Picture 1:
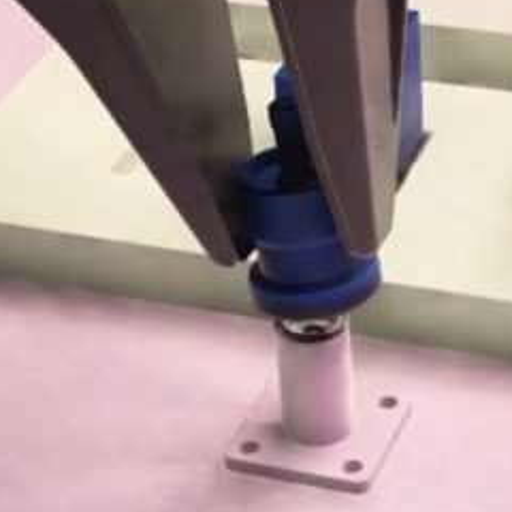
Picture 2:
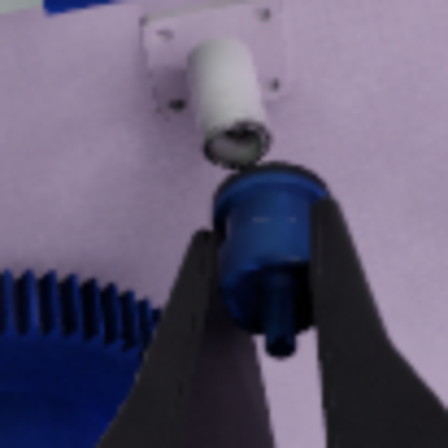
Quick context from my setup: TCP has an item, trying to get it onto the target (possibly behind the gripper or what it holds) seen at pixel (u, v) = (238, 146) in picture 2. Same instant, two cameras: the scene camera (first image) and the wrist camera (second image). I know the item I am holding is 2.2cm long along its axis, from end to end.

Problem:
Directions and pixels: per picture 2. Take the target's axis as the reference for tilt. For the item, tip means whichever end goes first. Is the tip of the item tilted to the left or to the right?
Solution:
The tip is tilted to the right.

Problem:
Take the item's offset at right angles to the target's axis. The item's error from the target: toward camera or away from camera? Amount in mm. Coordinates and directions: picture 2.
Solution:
Away from camera, 4 mm.

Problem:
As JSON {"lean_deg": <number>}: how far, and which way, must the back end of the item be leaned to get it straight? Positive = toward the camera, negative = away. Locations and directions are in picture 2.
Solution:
{"lean_deg": -5}

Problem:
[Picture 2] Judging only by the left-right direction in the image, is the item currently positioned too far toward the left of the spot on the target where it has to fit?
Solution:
No

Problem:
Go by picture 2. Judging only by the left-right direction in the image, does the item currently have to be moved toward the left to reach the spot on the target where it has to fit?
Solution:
Yes
